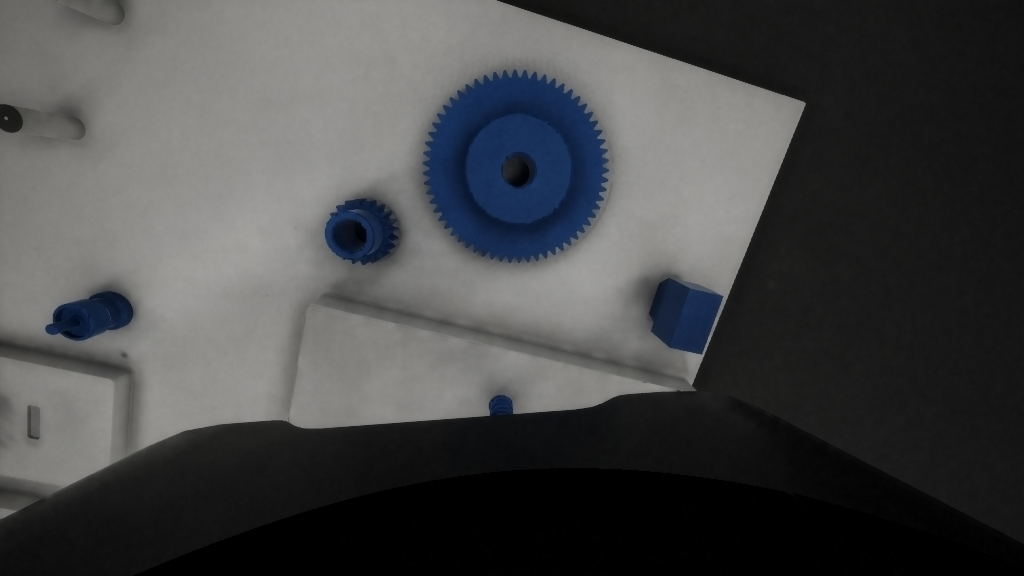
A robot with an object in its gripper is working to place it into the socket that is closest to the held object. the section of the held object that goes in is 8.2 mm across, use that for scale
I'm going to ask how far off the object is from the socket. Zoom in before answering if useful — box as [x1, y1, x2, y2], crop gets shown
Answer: [460, 330, 560, 430]
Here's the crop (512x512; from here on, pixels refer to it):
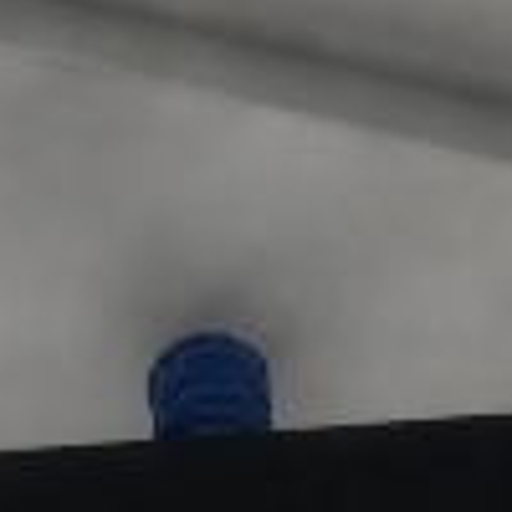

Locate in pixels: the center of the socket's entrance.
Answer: [208, 390]

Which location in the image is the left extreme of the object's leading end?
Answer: [153, 383]

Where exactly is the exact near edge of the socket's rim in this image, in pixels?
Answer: [206, 334]

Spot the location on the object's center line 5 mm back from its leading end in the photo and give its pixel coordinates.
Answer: [212, 418]

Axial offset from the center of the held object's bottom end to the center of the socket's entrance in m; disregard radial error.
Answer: 0.003 m

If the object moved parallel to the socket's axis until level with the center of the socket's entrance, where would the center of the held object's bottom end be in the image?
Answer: [210, 358]

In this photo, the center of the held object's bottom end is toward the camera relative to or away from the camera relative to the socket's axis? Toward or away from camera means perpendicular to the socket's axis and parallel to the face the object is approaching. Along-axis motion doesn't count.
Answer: Toward

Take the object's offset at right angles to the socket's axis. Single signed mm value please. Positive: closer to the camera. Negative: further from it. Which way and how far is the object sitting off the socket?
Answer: 3

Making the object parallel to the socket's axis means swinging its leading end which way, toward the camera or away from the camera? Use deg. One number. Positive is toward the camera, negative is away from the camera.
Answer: -1
